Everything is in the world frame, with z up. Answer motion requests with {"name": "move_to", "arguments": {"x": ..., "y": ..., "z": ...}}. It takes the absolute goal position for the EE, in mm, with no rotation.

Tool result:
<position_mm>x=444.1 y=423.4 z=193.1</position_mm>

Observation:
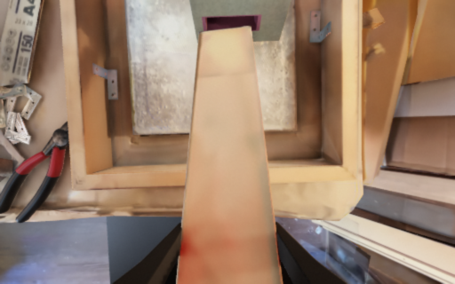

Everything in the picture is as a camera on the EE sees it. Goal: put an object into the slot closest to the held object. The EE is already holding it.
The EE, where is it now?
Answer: x=444.1 y=423.4 z=193.1
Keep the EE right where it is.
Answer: {"name": "move_to", "arguments": {"x": 444.1, "y": 423.4, "z": 193.1}}
